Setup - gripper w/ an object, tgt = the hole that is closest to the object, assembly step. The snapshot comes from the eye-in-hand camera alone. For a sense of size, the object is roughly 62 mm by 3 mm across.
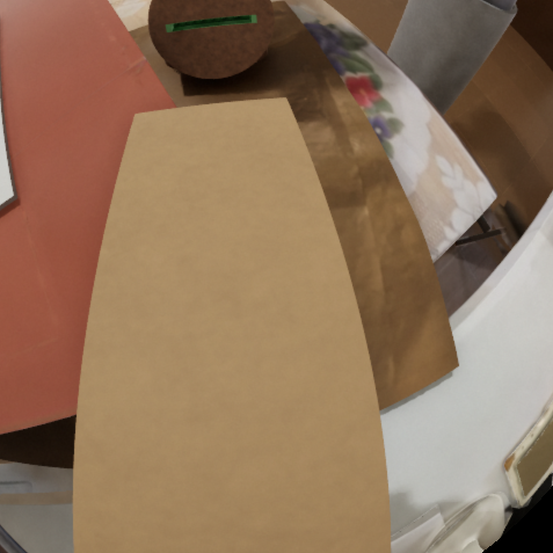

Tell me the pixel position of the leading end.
(210, 106)
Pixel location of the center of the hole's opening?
(211, 22)
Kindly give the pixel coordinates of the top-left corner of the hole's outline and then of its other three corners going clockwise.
(170, 24), (251, 15), (251, 22), (171, 31)
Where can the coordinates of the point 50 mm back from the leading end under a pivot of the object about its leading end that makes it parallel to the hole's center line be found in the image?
(208, 191)
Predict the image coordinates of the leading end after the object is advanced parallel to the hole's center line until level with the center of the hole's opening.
(211, 28)
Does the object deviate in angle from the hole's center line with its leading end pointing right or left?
Left
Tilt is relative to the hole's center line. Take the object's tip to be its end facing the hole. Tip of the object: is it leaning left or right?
Left.
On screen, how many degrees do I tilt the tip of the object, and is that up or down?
4°, down
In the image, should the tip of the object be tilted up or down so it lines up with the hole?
down
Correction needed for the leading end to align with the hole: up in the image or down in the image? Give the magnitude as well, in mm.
Up, 5 mm
